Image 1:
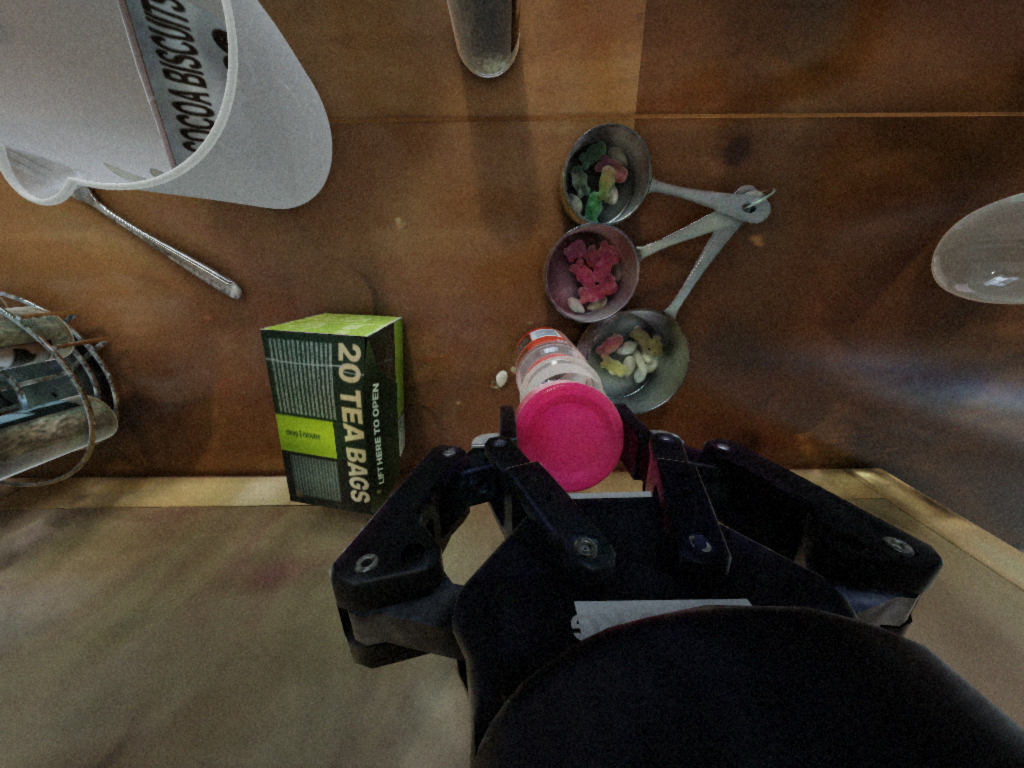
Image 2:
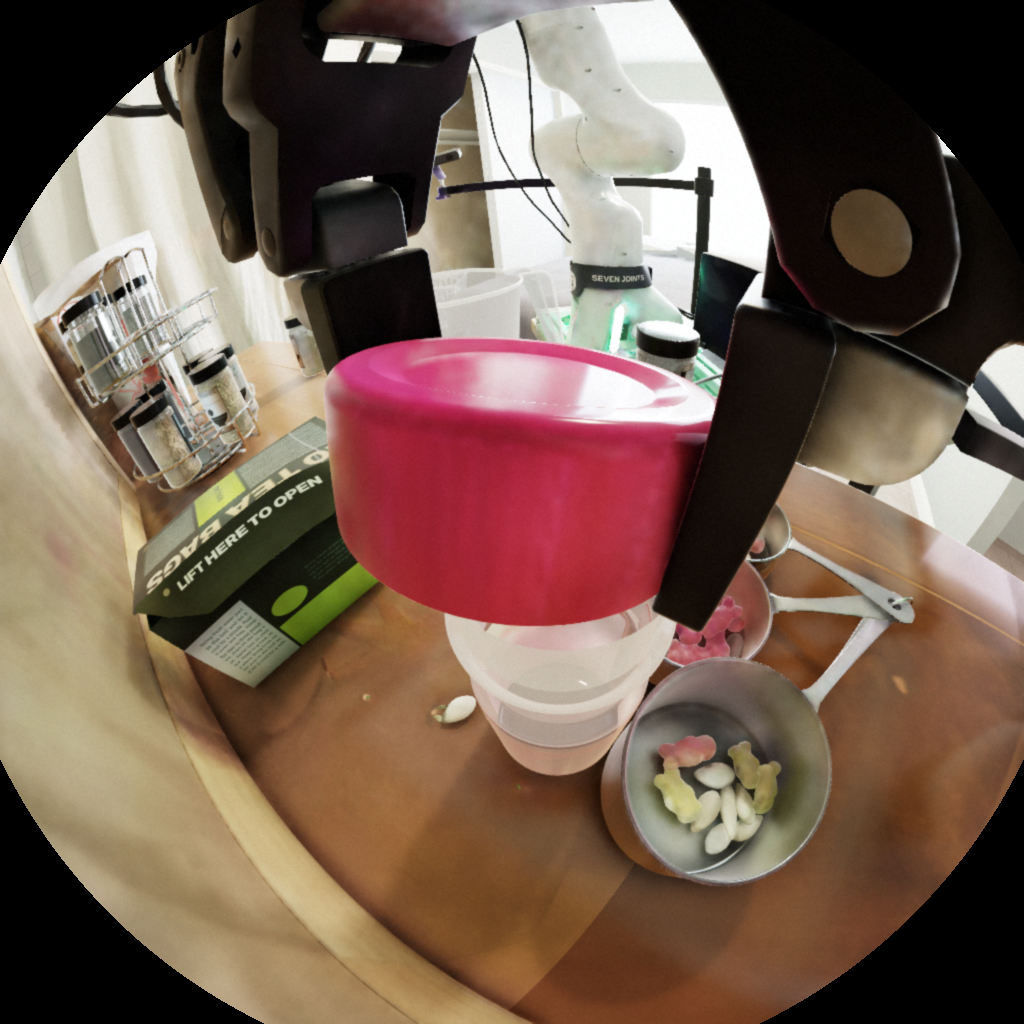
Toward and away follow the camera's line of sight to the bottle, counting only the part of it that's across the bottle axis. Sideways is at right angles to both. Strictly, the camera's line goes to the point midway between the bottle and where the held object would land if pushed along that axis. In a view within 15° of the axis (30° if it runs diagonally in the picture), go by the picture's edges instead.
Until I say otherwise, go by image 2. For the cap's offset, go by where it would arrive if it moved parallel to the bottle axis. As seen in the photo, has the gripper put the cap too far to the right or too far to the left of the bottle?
It has put it too far to the left.

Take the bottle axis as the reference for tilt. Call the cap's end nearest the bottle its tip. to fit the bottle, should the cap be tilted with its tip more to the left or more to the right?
right

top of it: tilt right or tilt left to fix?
left

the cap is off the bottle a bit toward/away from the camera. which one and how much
toward, 1.9 mm

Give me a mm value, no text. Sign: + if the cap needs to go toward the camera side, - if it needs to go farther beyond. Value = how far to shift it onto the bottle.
-1.9

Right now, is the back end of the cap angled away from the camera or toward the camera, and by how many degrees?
Away from the camera, 13 degrees

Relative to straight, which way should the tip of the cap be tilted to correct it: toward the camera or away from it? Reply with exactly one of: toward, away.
away
